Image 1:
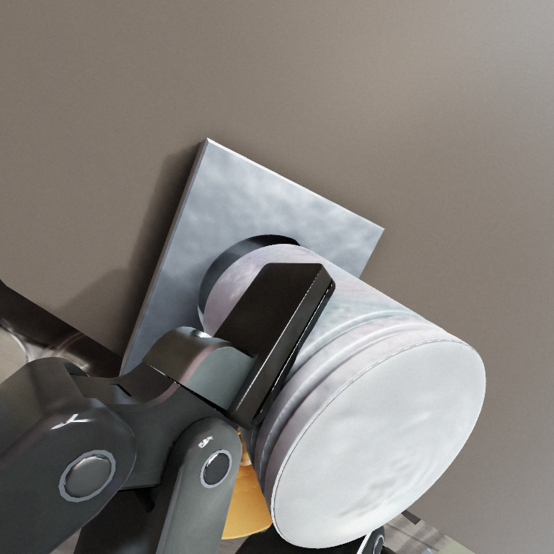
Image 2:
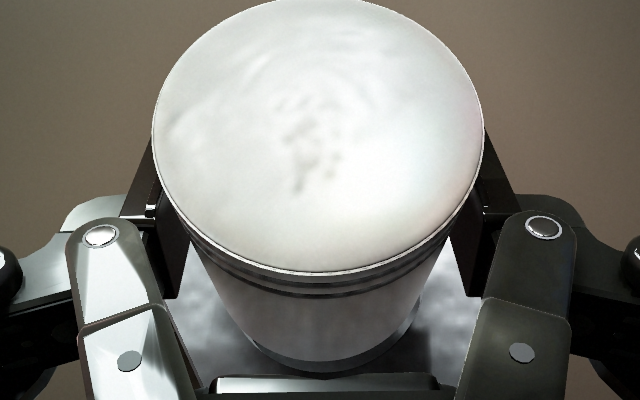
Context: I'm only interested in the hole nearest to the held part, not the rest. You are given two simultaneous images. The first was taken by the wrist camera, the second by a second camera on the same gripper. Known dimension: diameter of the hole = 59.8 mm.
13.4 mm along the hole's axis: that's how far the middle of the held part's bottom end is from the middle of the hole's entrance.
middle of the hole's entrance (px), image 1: (265, 299)
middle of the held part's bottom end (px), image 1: (274, 312)
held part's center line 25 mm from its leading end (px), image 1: (303, 346)
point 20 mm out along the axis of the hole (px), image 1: (280, 320)
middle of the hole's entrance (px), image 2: (324, 269)
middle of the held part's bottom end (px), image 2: (319, 255)
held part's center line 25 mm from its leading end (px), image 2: (318, 217)
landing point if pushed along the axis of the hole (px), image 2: (323, 268)
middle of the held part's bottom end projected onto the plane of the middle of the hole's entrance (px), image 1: (265, 299)
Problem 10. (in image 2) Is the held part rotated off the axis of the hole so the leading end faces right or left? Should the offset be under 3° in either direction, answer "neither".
left
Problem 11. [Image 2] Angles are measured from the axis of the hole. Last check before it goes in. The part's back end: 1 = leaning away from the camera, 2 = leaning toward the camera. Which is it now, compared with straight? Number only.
1
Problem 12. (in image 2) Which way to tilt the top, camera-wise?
Toward the camera.
